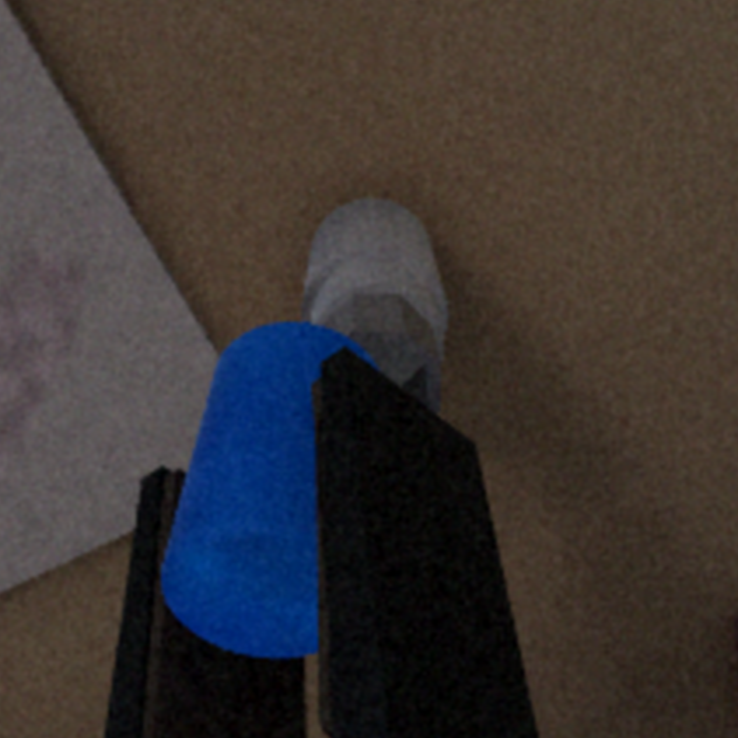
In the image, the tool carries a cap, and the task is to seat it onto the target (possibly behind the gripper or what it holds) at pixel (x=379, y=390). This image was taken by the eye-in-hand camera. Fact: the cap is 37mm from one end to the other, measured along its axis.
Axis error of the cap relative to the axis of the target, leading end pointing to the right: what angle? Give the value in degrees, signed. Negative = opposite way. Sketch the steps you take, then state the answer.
Leading end at (299, 389)
30 mm back along its center line: (270, 553)
If it were straight, that would be at (287, 481)
The difference has a component of 17.7 px to the left
At about 8.58 px/mm, that's 17.7 / 8.58 = 2.1 mm
Its tail end leans asin(2.1 / 30) = 4° that way, so its leading end points to the right
=> +4

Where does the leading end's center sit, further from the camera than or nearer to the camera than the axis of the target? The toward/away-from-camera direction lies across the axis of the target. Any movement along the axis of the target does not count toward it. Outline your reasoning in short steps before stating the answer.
Leading end at (299, 389), target at (379, 390)
Gap along the axis ≈ 4.8 mm
Pushed straight on, it lands at (300, 378)
Its miss has a component of 9.5 px nearer to the camera
Scale that way ≈ 6.56 px/mm
Offset = 9.5 / 6.56 = 1.4 mm
=> Nearer

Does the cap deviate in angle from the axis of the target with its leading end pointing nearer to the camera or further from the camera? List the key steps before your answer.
If it were straight, the cap would be seen about 21° from end-on
It's seen about 41° from end-on
Its tail end leans 41 - 21 = 20° further from the camera, so its leading end points nearer to the camera
=> Nearer

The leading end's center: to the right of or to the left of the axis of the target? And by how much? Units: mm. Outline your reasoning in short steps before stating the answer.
Leading end at (299, 389), target at (379, 390)
Gap along the axis ≈ 4.8 mm
Pushed straight on, it lands at (300, 378)
Its miss has a component of 78.7 px to the left
Scale that way ≈ 6.98 px/mm
Offset = 78.7 / 6.98 = 11.3 mm
=> Left, 11.3 mm

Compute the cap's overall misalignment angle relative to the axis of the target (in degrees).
21 degrees
